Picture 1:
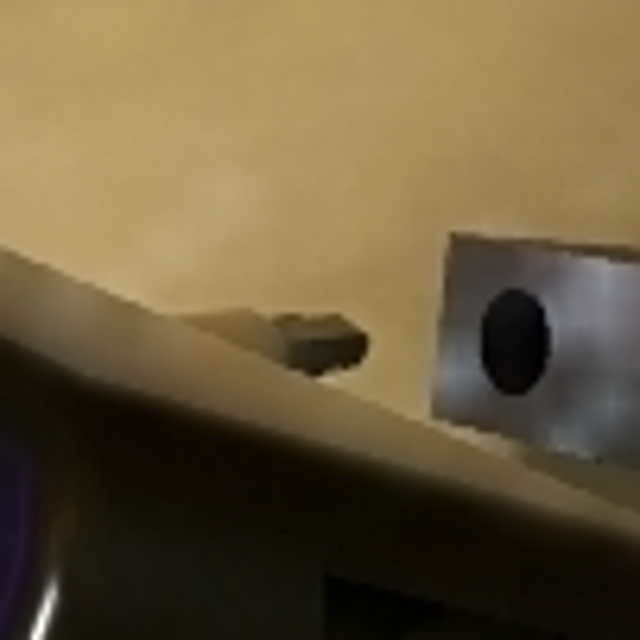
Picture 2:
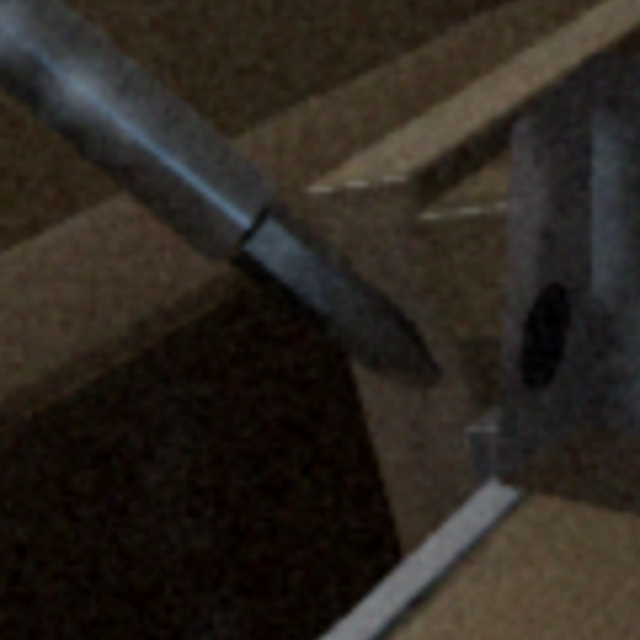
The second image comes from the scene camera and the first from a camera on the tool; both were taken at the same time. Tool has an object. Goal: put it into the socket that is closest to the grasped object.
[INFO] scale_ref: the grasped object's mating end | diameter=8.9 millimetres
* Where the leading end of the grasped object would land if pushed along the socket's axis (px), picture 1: [461, 347]
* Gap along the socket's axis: 11.4 mm
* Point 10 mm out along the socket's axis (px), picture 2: [446, 312]
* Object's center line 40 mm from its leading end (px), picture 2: [86, 89]
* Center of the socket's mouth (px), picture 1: [514, 342]
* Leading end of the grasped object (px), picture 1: [361, 340]
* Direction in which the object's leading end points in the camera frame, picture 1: [0.62, 0.03, 0.78]
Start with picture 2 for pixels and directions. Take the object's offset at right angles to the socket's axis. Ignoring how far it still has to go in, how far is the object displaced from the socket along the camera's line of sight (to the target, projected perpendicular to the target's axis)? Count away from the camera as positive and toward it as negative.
-4.4 mm
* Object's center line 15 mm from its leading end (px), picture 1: [282, 353]
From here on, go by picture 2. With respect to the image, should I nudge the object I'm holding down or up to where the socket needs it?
up
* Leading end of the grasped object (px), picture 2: [434, 382]
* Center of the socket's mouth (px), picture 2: [544, 336]
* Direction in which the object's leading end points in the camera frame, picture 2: [0.76, 0.65, 0.06]
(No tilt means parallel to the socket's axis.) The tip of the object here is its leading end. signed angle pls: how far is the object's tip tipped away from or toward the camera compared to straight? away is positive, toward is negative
-8°
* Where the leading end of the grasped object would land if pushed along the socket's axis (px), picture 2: [549, 409]
